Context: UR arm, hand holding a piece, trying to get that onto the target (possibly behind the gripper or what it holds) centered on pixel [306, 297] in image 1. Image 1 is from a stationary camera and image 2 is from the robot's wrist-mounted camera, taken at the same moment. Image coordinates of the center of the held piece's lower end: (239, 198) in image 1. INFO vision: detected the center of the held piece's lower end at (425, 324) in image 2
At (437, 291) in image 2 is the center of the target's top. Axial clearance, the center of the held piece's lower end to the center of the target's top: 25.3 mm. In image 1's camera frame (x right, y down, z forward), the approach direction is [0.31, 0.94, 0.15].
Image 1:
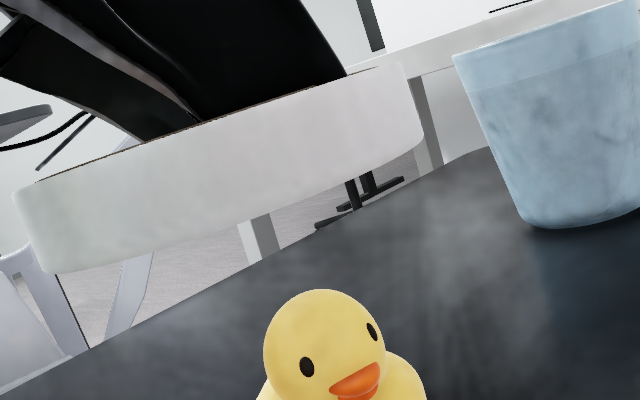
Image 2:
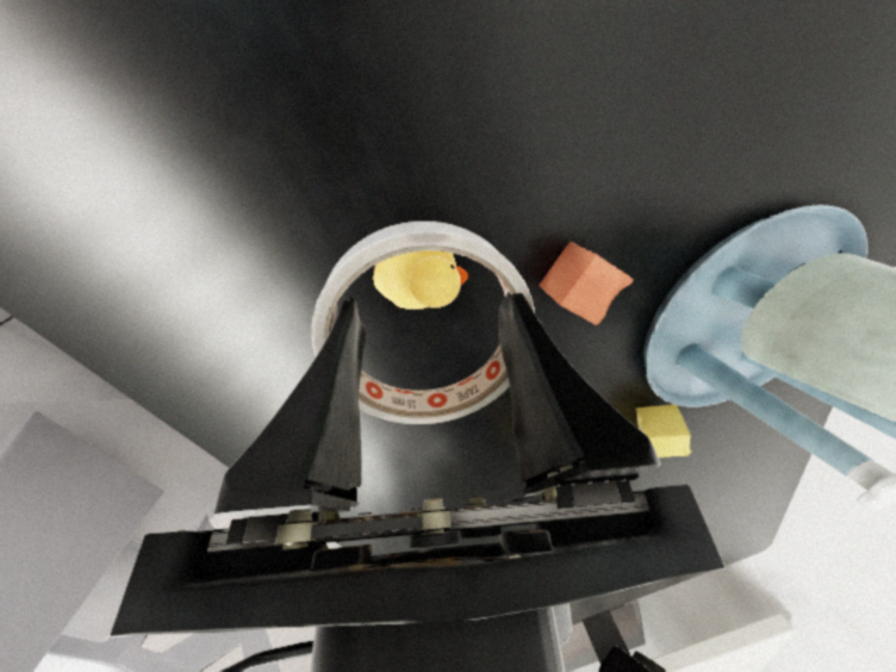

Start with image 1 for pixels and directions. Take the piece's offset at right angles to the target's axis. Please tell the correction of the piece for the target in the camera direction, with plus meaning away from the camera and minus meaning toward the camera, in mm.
-8 mm
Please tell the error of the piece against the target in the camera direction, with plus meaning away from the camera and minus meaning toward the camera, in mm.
+8 mm
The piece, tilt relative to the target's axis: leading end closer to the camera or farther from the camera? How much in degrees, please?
0.5° closer
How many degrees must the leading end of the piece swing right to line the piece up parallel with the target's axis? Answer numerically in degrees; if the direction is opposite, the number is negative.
-0.7
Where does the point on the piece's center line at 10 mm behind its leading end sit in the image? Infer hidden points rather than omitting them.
(224, 158)
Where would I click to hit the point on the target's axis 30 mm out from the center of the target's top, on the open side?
(263, 172)
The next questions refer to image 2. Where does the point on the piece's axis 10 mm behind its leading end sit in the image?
(428, 335)
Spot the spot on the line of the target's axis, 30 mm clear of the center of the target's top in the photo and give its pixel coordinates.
(447, 317)
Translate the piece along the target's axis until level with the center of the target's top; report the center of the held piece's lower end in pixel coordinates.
(420, 301)
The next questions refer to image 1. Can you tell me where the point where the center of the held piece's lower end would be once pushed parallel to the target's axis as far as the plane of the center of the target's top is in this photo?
(275, 298)
